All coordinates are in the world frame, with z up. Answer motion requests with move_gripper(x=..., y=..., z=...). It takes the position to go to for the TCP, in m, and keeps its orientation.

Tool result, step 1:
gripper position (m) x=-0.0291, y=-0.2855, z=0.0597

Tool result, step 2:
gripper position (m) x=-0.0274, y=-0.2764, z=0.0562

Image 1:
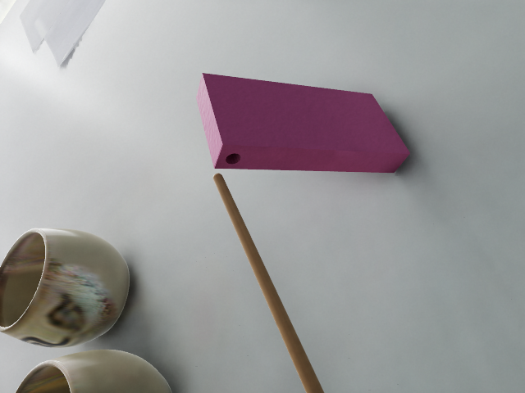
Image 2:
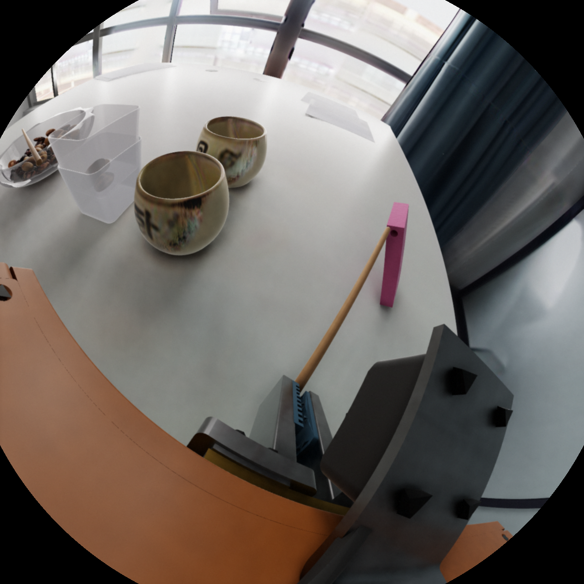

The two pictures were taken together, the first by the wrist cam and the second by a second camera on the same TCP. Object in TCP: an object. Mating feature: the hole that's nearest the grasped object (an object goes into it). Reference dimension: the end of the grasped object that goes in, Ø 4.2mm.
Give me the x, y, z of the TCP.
x=-0.0274, y=-0.2764, z=0.0562

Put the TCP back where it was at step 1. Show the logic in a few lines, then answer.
Now at x=-0.0274, y=-0.2764, z=0.0562
Move by x=-0.0017, y=-0.0091, z=0.0035
x: -0.0274 - 0.0017 = -0.0291
y: -0.2764 - 0.0091 = -0.2855
z: 0.0562 + 0.0035 = 0.0597
Final answer: move_gripper(x=-0.0291, y=-0.2855, z=0.0597)
